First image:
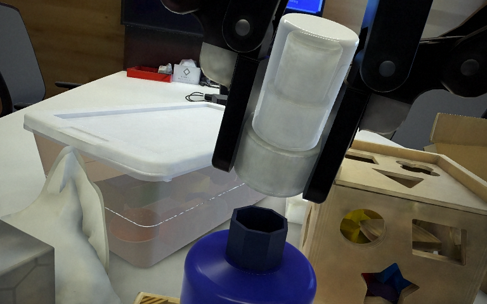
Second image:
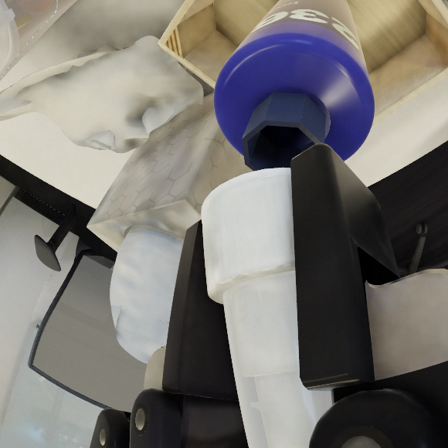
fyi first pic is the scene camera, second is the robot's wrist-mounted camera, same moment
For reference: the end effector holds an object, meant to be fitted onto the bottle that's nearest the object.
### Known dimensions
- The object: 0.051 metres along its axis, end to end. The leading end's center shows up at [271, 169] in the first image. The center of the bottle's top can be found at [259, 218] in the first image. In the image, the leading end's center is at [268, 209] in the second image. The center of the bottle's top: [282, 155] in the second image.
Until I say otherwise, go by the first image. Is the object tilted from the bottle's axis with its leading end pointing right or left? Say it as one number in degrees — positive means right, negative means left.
-6.4
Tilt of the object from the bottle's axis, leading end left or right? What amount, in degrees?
left, 6.4 deg
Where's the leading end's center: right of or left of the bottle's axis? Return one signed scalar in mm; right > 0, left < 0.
1.0
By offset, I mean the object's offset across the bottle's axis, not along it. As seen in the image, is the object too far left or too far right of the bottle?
Too far right
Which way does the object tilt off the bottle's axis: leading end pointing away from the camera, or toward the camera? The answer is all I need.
away
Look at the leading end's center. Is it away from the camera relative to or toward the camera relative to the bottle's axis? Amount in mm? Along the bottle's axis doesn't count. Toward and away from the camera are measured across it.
away, 1.3 mm
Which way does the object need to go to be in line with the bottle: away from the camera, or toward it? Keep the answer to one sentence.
It needs to go toward the camera.
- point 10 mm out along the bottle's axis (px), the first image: [264, 194]
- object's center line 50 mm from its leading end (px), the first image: [319, 29]
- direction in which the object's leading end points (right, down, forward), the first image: [-0.21, 0.78, 0.59]
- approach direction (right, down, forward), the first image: [-0.15, 0.95, 0.28]
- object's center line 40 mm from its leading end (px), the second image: [308, 411]
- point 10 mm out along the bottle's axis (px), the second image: [276, 183]
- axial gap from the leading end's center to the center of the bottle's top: 19.1 mm
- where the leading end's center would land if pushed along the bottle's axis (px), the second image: [281, 150]
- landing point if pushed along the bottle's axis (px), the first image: [262, 217]
